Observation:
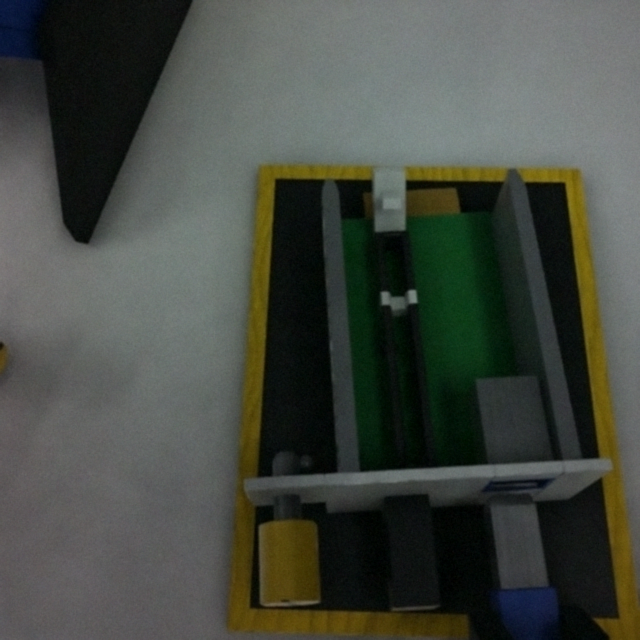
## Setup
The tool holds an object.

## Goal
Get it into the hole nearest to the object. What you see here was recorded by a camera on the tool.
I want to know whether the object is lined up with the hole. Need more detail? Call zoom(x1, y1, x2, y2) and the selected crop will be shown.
zoom(350, 370, 620, 640)
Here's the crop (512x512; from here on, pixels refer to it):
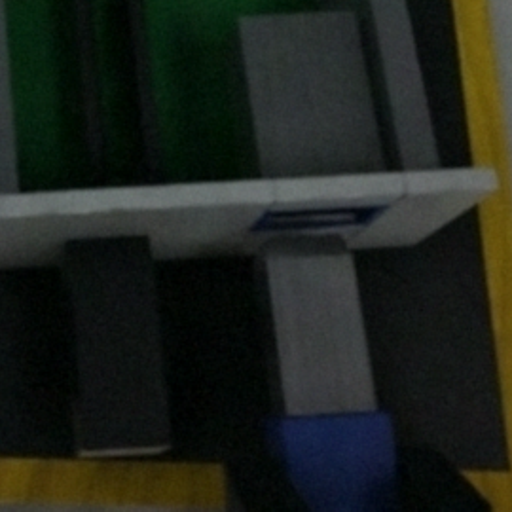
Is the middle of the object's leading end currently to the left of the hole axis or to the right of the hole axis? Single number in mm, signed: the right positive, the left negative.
-3
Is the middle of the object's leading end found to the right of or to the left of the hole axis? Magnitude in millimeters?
3 mm left
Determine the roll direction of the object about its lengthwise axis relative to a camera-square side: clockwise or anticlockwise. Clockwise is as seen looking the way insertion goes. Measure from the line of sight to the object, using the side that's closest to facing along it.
clockwise
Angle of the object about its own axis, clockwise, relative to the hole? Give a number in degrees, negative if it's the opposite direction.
-1
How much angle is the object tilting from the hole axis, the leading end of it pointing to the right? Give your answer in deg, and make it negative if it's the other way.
1
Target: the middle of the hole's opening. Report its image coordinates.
[318, 218]
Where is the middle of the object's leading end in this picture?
[298, 238]
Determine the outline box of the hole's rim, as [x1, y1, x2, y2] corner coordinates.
[262, 207, 376, 229]
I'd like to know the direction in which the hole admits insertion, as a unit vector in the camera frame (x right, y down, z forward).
[-0.05, -0.91, 0.42]
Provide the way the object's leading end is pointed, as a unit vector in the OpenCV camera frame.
[-0.06, -0.93, 0.36]
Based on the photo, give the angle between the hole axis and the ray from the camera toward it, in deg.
79
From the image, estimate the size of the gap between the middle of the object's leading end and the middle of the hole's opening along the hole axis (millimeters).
2
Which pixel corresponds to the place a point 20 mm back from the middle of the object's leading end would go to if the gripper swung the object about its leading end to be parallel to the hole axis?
[322, 390]
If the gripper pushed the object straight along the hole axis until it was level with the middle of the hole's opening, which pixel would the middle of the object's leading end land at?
[295, 221]
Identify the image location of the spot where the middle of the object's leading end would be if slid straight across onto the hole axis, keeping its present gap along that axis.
[321, 235]
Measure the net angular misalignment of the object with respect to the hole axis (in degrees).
4
